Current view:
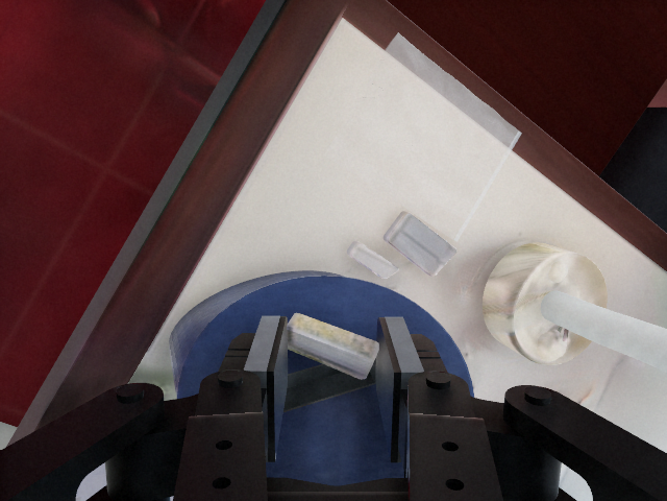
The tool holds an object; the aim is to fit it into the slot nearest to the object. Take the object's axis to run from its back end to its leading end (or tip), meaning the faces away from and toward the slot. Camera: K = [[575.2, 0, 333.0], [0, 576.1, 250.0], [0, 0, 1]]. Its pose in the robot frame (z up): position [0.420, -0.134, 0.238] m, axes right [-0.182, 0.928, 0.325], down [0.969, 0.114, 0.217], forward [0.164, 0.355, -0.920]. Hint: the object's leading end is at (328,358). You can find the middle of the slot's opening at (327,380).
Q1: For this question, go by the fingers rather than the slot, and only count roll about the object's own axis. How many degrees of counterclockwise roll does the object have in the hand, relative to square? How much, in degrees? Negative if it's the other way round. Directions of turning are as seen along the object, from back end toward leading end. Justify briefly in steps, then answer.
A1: Across its leading end, its midline runs from (289,343) to (369,374)
Square in the fingers, that would run from (285,357) to (371,359)
So it's rolled about 24° clockwise
=> -24
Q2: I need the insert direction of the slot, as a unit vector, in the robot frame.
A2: [0.82, 0.29, -0.49]
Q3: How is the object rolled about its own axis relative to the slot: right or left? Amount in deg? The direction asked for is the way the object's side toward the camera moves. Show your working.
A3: Across its leading end, its midline runs from (289,343) to (369,374)
Matched to the slot, that would run from (287,370) to (368,347)
So it's rolled about 44° left
=> left, 44 deg
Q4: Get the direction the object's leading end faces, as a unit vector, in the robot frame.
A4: [0.82, 0.29, -0.49]
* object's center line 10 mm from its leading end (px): (329,336)
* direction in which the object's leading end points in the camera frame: [-0.04, 0.72, 0.69]
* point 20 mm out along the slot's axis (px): (329,339)
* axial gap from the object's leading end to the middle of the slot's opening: 10.9 mm
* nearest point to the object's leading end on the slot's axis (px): (328,358)
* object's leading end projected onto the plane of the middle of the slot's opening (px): (327,380)
